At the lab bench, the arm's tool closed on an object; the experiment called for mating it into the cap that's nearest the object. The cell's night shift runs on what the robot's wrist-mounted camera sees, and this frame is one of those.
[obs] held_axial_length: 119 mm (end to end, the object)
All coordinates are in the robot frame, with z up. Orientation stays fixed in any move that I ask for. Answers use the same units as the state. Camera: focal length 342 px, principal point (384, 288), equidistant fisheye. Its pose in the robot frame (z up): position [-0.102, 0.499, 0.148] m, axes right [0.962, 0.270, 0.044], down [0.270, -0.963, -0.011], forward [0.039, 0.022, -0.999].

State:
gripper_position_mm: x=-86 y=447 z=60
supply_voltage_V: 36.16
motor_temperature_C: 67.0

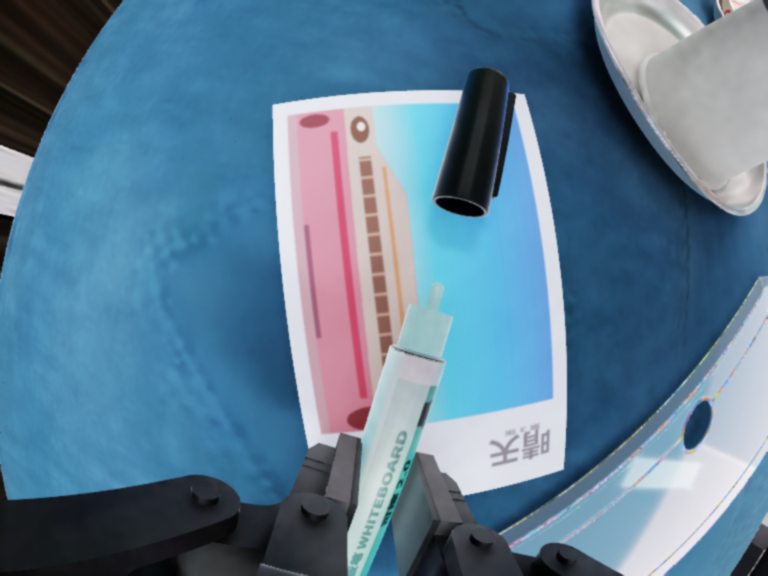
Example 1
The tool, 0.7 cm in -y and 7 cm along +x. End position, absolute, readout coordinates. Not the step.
x=-16 y=440 z=60
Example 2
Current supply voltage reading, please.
36.16 V
